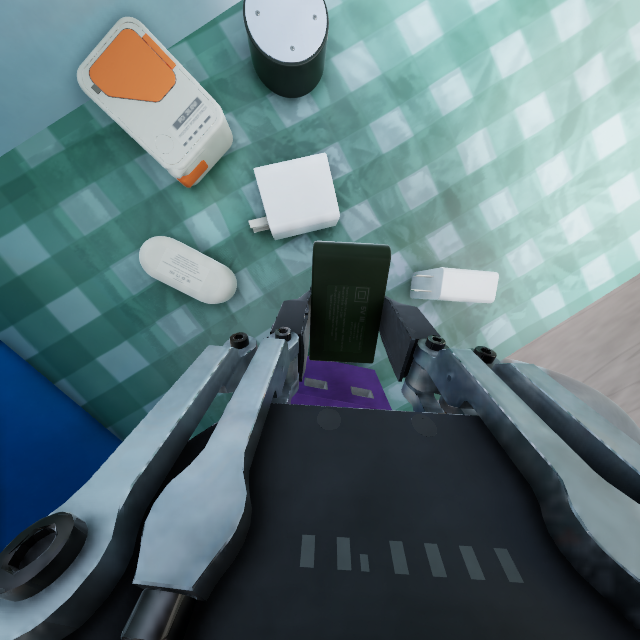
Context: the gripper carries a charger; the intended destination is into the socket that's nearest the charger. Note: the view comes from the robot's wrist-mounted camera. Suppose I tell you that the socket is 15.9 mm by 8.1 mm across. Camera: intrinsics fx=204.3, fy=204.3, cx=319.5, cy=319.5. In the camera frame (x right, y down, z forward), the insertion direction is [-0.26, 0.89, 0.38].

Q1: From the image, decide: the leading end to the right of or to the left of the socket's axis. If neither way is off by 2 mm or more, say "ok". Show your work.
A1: Leading end at (336, 360), socket at (315, 383)
Gap along the axis ≈ 24.3 mm
Pushed straight in, it lands at (327, 385)
Its miss has a component of 11.4 px to the right
Scale that way ≈ 1.32 px/mm
Offset = 11.4 / 1.32 = 8.6 mm
So: Right
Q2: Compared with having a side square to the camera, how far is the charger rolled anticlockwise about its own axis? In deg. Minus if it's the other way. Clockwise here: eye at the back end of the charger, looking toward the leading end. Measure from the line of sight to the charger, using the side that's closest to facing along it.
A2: 6
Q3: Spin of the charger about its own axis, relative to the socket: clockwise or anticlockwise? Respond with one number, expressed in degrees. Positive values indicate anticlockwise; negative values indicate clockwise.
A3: -3
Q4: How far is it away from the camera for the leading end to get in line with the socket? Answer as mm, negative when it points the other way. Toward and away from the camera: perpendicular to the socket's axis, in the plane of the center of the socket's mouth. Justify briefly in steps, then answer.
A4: Leading end at (336, 360), socket at (315, 383)
Gap along the axis ≈ 24.3 mm
Pushed straight in, it lands at (327, 385)
Its miss has a component of 1.8 px further from the camera
Scale that way ≈ 0.86 px/mm
Offset = 1.8 / 0.86 = 2.1 mm
So: -2.1
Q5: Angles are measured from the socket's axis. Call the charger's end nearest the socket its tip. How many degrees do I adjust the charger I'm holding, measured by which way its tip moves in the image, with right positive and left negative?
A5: -12°
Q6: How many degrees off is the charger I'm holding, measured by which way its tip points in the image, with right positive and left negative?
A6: 12°
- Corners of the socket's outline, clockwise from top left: (306, 378), (325, 381), (326, 389), (305, 385)
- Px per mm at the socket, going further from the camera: 0.9
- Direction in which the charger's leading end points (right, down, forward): [-0.05, 0.93, 0.37]
